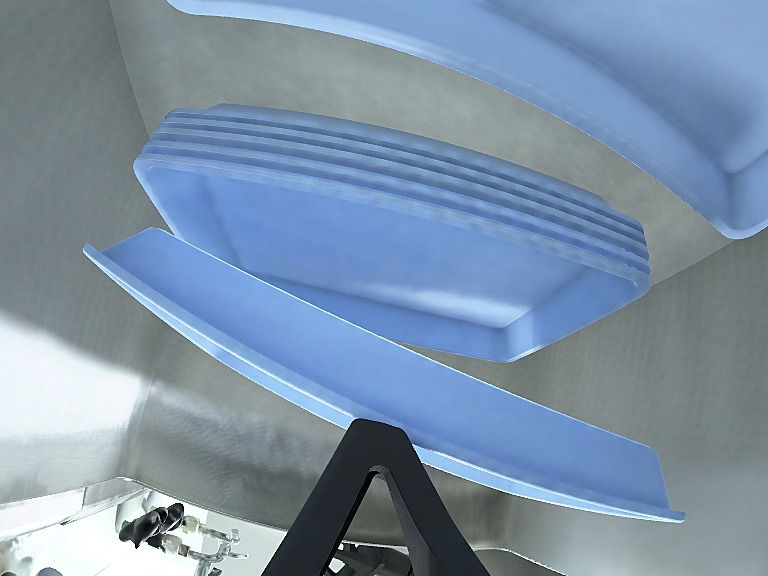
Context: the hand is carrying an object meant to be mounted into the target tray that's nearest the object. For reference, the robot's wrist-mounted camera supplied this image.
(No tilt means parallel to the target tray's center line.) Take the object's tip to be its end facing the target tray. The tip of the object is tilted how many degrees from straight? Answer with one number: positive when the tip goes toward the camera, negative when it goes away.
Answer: -1.6°
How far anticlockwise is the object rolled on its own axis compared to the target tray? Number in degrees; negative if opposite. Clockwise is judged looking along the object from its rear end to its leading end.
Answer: 3.4
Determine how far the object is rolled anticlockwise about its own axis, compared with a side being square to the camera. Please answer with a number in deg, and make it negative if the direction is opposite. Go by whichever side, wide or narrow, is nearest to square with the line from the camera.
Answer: -0.5
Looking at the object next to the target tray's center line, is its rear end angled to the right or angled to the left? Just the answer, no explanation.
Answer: left
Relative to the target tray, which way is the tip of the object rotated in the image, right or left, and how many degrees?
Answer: Right, 13.5 degrees
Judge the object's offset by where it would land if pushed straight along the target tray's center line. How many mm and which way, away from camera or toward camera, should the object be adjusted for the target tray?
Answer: 13.0 mm away from the camera.
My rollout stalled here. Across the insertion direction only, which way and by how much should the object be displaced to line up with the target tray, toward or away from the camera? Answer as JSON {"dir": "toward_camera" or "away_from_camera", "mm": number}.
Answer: {"dir": "away_from_camera", "mm": 13.0}
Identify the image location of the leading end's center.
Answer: [384, 384]
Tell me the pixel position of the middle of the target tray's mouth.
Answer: [377, 295]
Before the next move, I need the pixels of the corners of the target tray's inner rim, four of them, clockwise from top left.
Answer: [135, 165], [647, 286], [504, 362], [225, 299]
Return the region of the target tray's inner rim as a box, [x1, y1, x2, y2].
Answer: [135, 165, 647, 362]
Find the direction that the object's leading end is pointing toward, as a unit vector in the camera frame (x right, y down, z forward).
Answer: [0.41, -0.81, 0.42]
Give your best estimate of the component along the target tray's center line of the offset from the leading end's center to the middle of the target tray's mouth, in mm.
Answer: 59.1
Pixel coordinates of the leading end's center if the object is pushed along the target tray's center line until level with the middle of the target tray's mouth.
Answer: [402, 292]
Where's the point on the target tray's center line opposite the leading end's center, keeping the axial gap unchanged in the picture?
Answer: [359, 382]
